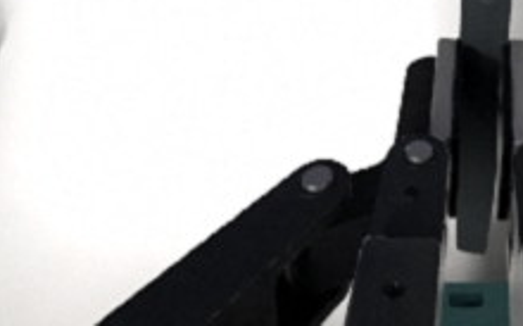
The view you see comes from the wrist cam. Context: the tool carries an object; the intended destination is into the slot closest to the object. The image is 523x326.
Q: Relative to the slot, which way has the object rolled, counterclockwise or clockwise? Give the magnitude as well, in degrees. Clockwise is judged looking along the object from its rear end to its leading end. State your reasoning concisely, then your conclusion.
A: Across its leading end, its midline runs from (456, 247) to (485, 252)
Matched to the slot, that would run from (456, 249) to (486, 249)
So it's rolled about 10° clockwise
So: 10° clockwise
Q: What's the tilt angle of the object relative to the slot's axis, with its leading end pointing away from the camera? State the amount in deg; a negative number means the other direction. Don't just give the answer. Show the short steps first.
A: If it were straight, the object would be seen about 31° from end-on
It's seen about 32° from end-on
Its rear end leans 32 - 31 = 1° farther from the camera, so its leading end points closer to the camera
So: -1
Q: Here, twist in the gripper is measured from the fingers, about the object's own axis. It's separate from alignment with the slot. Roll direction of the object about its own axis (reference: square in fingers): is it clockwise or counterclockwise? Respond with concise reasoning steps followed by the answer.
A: Across its leading end, its midline runs from (456, 247) to (485, 252)
Square in the fingers, that would run from (456, 249) to (486, 250)
So it's rolled about 10° clockwise
So: Clockwise
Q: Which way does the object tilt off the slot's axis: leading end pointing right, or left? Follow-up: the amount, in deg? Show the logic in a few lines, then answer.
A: Leading end at (471, 249)
50 mm back along its center line: (479, 137)
If it were straight, that would be at (477, 141)
The difference has a component of 1.3 px right
At about 3.52 px/mm, that's 1.3 / 3.52 = 0.4 mm
Its rear end leans asin(0.4 / 50) = 0° that way
So: 0°
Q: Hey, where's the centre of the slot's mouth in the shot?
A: (466, 300)
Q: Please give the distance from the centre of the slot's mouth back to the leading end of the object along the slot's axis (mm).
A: 29.6
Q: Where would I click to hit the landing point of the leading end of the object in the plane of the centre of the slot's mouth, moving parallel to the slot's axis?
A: (468, 303)
